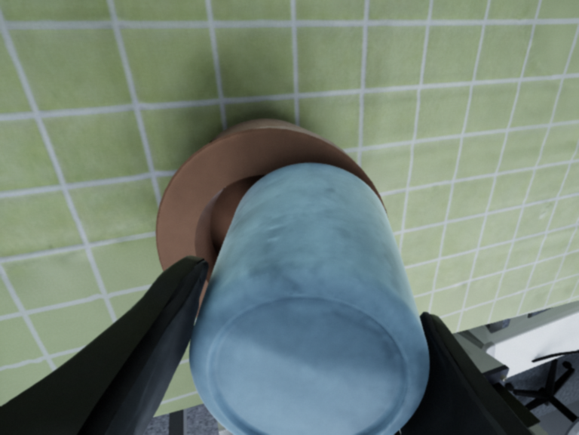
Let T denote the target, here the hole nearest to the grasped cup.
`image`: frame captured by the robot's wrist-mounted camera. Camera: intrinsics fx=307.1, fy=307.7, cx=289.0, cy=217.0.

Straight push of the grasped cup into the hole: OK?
Not yet. Shift the grasped cup 18 mm left and 10 mm away from the camera. Then push it straight in.
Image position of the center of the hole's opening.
[270, 251]
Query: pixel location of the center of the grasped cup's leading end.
[309, 241]
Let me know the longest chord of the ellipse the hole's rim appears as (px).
155 px
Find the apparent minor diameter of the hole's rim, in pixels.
140 px
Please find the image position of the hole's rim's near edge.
[282, 175]
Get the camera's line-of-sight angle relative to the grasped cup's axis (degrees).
22.8°
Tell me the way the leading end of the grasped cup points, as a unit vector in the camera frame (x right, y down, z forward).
[0.07, -0.32, 0.95]
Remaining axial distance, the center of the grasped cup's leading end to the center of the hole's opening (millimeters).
3 mm
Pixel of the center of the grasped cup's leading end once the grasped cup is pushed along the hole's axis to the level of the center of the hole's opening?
[309, 238]
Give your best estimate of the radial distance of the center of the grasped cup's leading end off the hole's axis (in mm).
21 mm
